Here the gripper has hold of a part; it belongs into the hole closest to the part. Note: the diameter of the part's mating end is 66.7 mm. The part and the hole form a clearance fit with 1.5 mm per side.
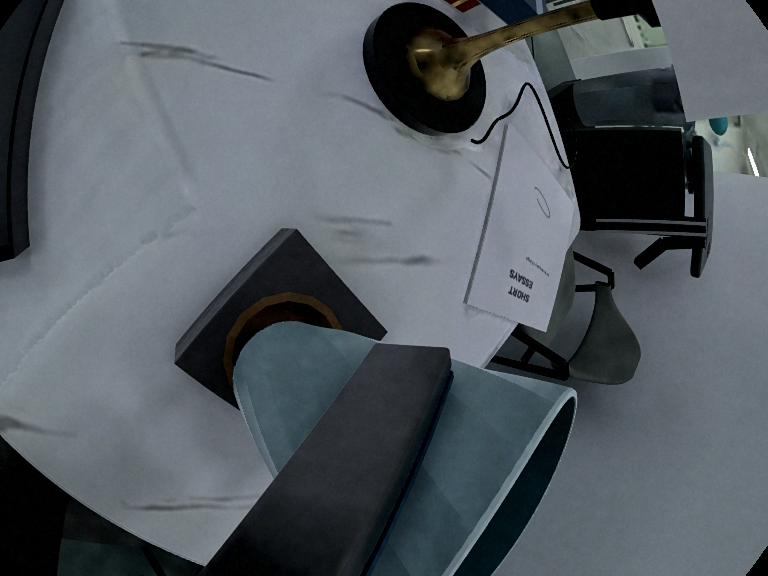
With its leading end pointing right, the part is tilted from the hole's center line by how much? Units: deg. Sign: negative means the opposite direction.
-10
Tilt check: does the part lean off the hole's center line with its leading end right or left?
Left
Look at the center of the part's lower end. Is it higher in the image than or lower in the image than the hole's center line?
Higher
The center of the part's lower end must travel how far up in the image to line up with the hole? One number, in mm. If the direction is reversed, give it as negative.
-3.5
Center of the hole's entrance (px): (287, 356)
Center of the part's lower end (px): (285, 375)
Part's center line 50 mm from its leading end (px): (342, 420)
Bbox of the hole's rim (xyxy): [231, 300, 337, 404]
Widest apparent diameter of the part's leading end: 109 px
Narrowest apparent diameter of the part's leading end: 91 px
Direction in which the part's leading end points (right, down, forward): [-0.69, -0.16, 0.71]
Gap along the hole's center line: 30.1 mm
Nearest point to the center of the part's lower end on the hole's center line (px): (304, 376)
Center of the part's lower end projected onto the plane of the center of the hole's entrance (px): (270, 354)
